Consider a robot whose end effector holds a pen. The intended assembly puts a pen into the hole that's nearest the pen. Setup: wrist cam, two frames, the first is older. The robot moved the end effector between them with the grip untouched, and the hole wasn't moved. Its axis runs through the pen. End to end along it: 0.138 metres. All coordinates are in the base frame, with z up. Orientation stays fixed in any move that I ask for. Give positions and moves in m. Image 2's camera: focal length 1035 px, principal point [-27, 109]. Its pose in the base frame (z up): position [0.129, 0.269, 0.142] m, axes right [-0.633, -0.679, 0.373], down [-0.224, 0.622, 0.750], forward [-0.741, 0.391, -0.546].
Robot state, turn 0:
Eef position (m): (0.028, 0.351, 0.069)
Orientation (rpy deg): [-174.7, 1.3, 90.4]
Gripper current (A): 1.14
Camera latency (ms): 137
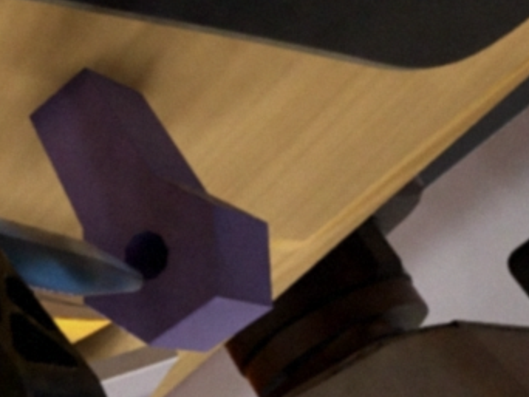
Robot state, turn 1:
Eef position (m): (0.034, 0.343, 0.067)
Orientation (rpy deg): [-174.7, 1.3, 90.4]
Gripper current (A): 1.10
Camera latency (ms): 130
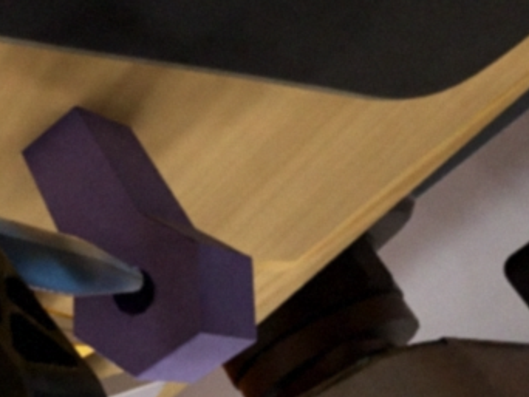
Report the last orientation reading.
[-174.7, 1.3, 90.4]

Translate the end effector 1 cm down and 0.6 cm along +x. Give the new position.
(0.040, 0.343, 0.057)

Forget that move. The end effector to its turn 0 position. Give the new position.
(0.028, 0.351, 0.069)
